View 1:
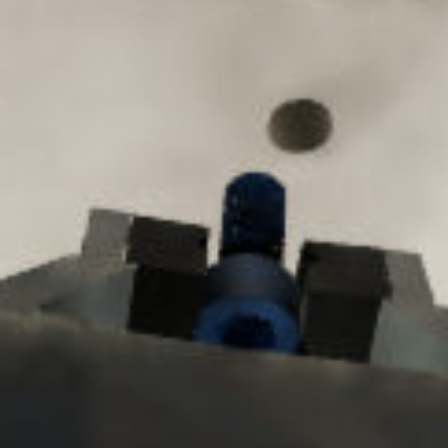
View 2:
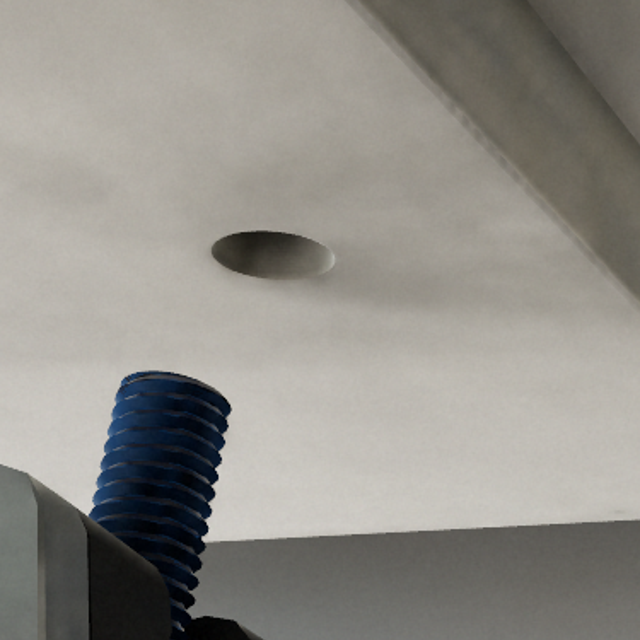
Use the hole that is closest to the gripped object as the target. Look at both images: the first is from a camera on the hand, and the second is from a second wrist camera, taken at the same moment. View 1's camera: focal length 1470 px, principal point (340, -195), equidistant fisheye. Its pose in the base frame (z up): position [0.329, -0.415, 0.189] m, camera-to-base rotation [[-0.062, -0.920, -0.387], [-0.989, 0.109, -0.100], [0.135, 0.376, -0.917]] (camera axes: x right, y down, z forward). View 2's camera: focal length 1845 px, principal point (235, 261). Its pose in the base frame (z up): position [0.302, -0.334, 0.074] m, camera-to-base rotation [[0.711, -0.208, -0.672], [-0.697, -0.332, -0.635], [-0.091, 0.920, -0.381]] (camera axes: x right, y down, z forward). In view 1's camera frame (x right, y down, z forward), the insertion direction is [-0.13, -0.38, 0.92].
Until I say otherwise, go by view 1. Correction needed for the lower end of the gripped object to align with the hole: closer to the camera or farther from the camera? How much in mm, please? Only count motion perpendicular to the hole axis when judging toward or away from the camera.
0.5 mm closer

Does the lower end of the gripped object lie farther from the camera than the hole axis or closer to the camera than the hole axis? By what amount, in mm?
0.5 mm farther

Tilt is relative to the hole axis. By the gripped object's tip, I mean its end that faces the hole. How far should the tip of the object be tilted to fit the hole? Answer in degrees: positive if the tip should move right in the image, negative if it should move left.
-8°

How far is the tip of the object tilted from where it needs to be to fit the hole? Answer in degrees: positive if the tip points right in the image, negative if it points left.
+8°

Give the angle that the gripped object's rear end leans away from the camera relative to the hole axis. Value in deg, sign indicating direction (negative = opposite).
-1

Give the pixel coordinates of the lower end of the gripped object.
(255, 193)

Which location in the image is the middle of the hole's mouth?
(300, 127)

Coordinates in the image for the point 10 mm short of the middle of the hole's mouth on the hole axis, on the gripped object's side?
(308, 168)

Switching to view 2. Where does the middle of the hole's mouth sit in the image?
(272, 258)

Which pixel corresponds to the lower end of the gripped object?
(175, 394)

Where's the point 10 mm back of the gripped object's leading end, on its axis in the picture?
(147, 526)

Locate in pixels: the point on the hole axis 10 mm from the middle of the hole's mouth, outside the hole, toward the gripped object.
(261, 383)

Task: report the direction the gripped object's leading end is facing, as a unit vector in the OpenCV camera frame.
[0.17, -0.86, 0.47]

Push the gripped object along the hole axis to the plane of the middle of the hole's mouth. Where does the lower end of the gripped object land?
(193, 226)

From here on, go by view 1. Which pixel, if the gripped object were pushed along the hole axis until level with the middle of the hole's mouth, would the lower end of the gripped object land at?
(247, 138)
